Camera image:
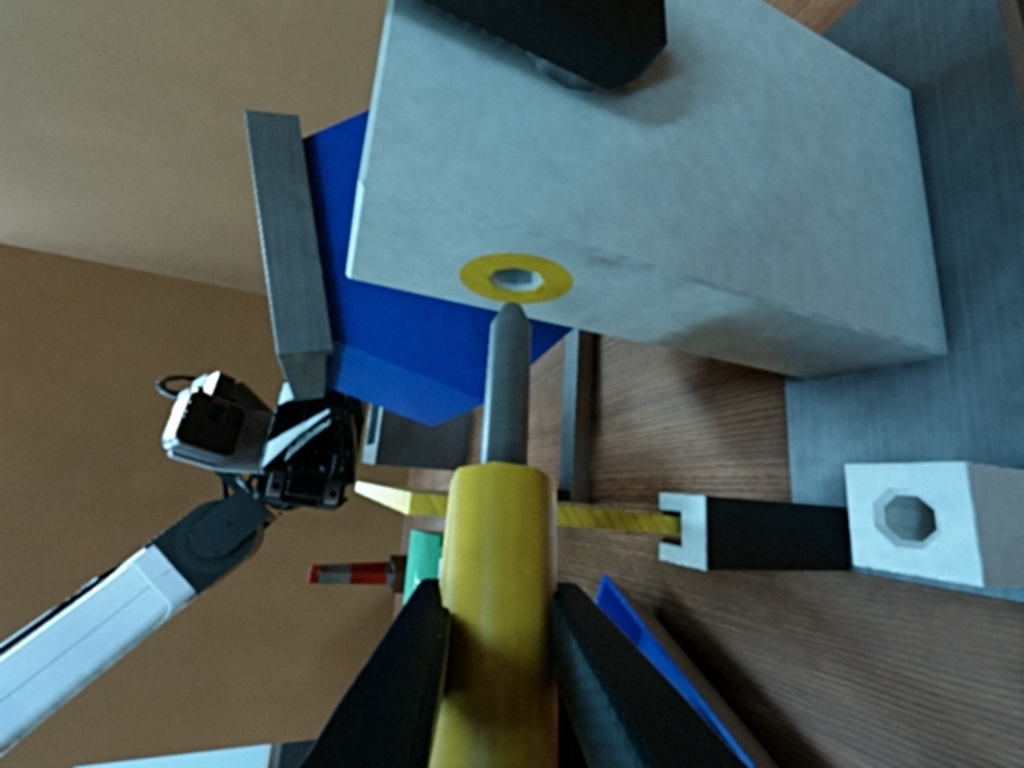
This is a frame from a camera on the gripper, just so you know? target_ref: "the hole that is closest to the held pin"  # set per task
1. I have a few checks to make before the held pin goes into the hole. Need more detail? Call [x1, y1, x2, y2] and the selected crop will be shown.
[380, 160, 670, 450]
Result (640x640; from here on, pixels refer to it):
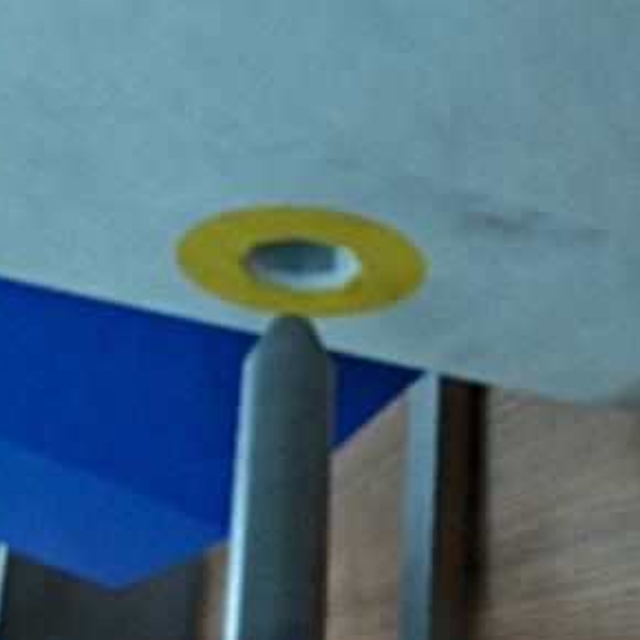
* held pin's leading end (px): (292, 326)
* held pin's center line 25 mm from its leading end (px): (278, 570)
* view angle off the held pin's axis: 50°
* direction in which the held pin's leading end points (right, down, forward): [0.04, -0.86, 0.51]
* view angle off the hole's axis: 64°
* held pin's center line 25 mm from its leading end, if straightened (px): (271, 596)
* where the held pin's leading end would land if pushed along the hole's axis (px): (299, 223)
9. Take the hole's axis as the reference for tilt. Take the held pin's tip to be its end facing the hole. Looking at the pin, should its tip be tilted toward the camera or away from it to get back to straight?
toward
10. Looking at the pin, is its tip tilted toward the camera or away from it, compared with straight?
away
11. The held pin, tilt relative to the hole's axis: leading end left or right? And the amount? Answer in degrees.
left, 1°
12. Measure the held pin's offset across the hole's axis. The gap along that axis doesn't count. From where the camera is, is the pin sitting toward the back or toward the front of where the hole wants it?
front
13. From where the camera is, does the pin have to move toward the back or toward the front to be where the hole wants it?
back
